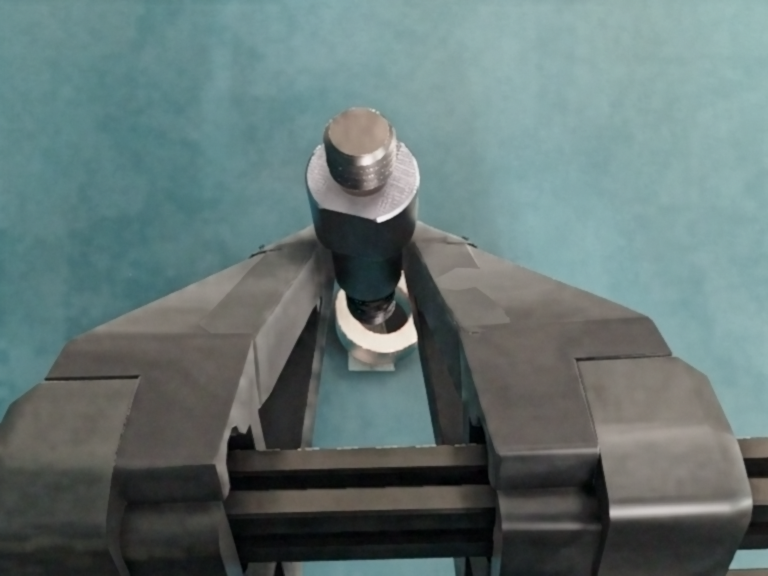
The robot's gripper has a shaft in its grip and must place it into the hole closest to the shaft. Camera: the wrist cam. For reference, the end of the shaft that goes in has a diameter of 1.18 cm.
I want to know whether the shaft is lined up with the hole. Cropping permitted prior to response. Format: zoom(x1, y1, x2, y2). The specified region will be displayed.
zoom(220, 160, 480, 420)
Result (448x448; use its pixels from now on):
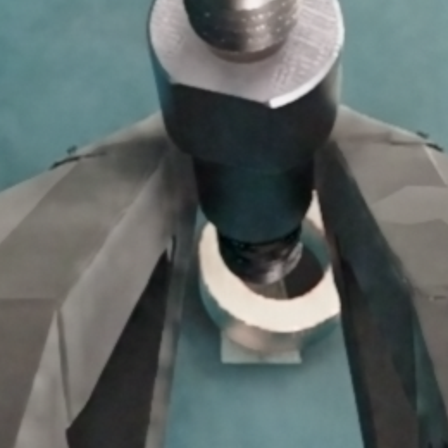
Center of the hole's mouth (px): (280, 254)
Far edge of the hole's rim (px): (285, 210)
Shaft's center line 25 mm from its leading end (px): (255, 166)
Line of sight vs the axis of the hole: 24°
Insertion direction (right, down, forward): [-0.06, 0.43, 0.90]
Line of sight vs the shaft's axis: 25°
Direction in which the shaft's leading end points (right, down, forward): [0.01, 0.44, 0.90]
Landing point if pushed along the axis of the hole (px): (256, 294)
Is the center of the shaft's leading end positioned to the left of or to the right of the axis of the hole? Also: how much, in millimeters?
Left, 2.9 mm
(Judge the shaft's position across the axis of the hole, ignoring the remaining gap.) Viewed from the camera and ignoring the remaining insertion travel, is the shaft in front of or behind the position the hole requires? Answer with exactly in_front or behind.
in_front
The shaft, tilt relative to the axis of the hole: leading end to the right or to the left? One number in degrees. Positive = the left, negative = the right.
-4
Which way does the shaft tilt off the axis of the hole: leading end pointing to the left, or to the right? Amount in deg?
Right, 4°
